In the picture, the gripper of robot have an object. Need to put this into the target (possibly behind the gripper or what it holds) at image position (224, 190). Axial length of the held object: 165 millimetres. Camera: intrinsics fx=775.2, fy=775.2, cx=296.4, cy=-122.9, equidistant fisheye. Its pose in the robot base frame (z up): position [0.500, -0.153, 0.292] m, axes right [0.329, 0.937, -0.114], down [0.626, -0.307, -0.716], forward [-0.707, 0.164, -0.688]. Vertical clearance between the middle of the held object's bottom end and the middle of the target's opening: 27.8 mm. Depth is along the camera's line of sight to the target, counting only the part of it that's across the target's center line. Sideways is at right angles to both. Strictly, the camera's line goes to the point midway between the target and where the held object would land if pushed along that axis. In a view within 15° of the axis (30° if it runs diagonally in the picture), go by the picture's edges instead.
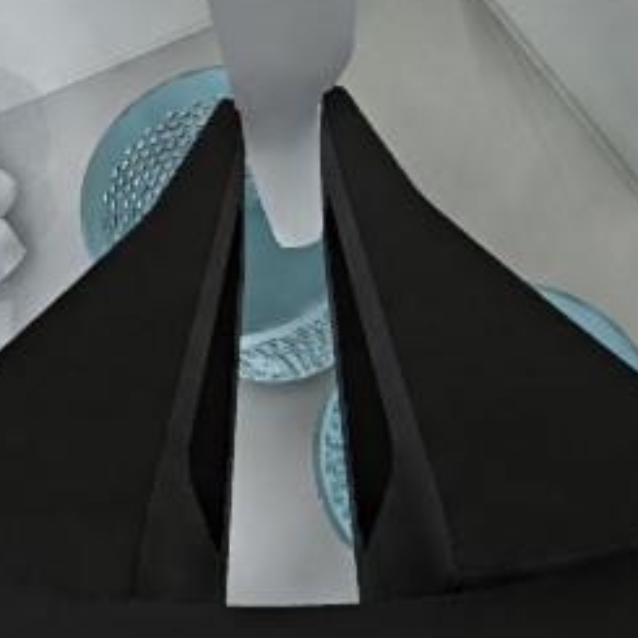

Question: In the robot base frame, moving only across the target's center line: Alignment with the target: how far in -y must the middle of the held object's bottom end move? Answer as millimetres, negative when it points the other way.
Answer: 15.3
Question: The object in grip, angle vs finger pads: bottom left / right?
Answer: Right
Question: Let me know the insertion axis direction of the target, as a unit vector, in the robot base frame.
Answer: [0.00, 0.00, -1.00]
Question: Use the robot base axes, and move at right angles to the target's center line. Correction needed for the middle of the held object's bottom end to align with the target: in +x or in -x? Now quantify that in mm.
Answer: -x, 34.0 mm
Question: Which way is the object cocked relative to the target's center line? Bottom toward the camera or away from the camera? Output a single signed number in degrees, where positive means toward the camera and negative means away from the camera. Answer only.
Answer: -8
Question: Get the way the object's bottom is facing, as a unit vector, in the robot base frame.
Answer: [-0.14, -0.04, -0.99]
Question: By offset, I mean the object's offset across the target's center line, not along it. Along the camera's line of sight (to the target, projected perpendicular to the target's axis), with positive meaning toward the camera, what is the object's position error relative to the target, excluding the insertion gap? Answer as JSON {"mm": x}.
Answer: {"mm": 35.0}
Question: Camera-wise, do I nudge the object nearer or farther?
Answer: farther
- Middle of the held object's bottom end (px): [300, 242]
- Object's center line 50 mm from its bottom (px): [293, 186]
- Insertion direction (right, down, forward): [0.11, 0.72, 0.69]
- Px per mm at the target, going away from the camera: 3.0
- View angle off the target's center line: 26°
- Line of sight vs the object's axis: 13°
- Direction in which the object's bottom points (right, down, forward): [0.03, 0.63, 0.77]
